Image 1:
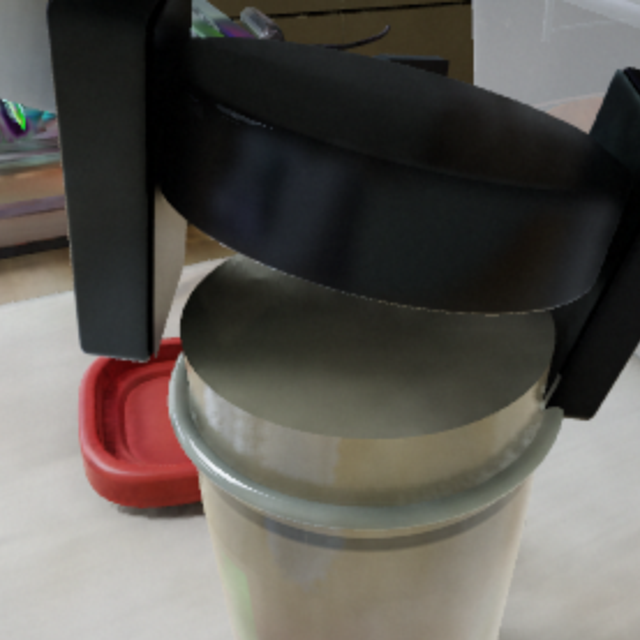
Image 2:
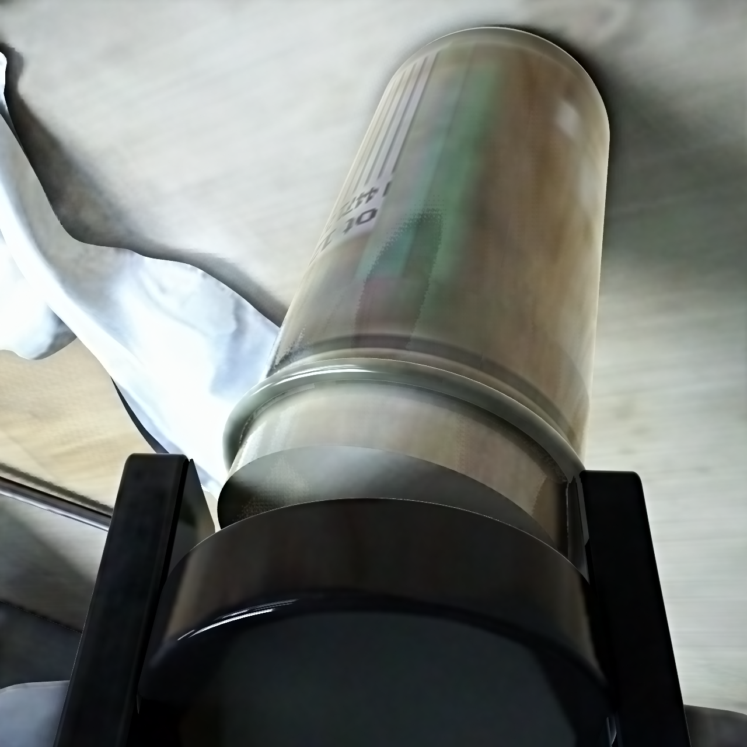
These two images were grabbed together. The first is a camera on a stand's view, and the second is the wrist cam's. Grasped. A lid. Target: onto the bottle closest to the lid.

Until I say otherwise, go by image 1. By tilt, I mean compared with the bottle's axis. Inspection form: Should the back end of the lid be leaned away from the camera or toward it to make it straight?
The back end should be leaned 7° toward the camera.
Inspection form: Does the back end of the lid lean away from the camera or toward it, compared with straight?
The back end leans 7° away from the camera.
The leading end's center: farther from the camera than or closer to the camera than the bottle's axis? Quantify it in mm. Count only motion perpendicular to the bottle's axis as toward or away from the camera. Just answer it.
Farther, 3.5 mm
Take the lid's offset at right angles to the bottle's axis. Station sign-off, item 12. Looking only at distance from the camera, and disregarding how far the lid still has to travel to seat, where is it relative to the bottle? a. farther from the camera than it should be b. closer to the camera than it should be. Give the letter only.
a
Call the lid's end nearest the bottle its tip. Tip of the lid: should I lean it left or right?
Right.
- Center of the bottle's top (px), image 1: (371, 312)
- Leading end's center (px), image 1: (388, 208)
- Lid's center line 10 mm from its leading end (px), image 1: (407, 117)
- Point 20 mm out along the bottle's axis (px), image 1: (373, 148)
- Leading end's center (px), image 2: (378, 636)
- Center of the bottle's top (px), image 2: (385, 557)
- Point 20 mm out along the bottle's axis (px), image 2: (346, 713)
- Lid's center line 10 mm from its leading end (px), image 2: (375, 722)
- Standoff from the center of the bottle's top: 12.0 mm
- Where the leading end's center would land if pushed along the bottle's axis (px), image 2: (400, 546)
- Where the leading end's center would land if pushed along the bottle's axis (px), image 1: (385, 297)
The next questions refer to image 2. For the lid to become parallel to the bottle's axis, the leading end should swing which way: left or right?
Right
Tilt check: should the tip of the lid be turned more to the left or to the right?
right
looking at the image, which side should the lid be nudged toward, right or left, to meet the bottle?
left
